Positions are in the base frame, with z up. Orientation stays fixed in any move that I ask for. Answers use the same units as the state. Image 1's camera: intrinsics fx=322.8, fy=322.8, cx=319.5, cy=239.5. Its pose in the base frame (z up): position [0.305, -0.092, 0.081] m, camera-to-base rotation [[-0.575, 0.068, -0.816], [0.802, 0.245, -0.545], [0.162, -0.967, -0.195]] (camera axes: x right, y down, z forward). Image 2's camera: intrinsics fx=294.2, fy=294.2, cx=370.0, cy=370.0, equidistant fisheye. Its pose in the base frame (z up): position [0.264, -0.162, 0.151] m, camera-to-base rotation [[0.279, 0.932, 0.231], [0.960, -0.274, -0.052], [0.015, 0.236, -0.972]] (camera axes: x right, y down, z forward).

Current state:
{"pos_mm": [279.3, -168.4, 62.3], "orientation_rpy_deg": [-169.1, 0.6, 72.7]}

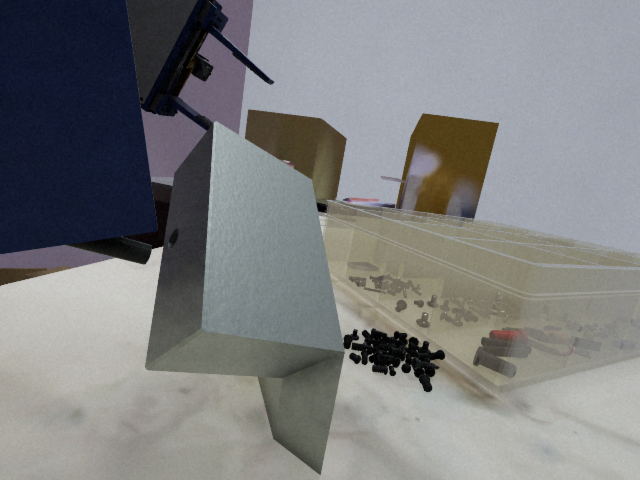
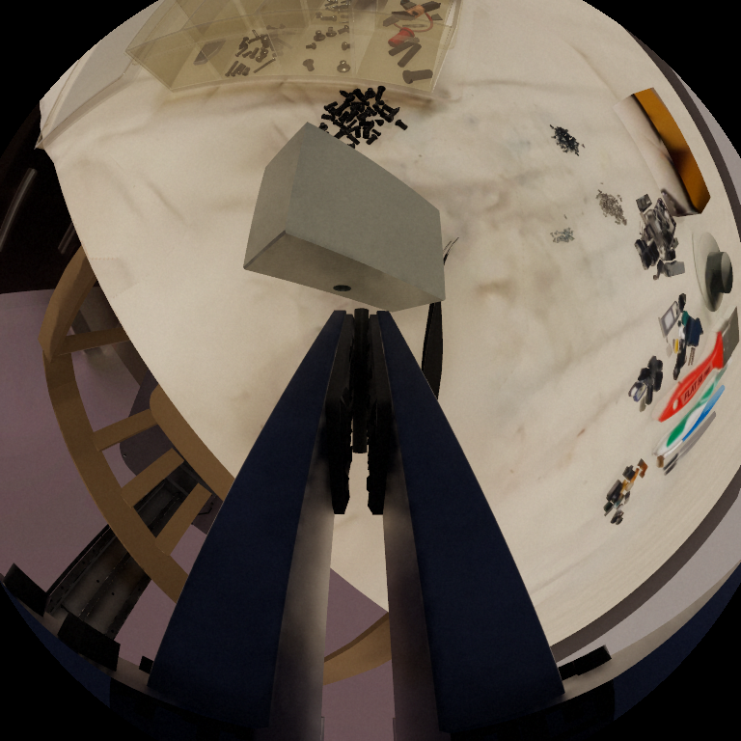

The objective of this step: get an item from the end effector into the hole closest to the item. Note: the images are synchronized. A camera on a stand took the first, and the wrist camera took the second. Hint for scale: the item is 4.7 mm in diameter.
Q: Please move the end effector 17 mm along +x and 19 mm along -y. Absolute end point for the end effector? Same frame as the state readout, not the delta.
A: [296.3, -187.4, 62.3]

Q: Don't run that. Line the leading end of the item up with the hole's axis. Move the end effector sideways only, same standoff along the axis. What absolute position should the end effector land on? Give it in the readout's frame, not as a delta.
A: [276.1, -173.9, 66.5]
